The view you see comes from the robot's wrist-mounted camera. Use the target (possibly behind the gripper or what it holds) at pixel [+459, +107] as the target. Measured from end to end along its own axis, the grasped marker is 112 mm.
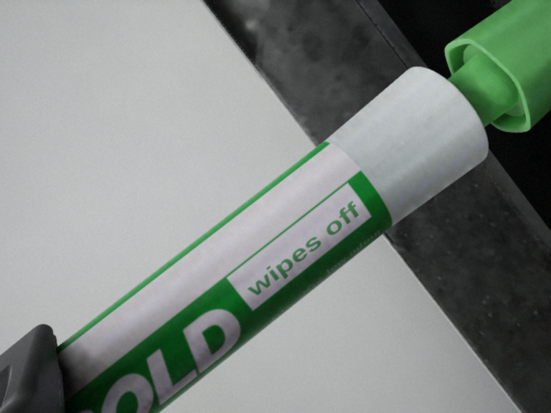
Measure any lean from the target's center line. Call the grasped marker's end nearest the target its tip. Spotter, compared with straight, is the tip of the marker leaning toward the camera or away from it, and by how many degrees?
Away from the camera, 5°
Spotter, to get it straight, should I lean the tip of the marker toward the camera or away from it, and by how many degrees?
Toward the camera, 5°
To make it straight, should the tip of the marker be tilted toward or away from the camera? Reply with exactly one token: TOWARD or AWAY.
TOWARD
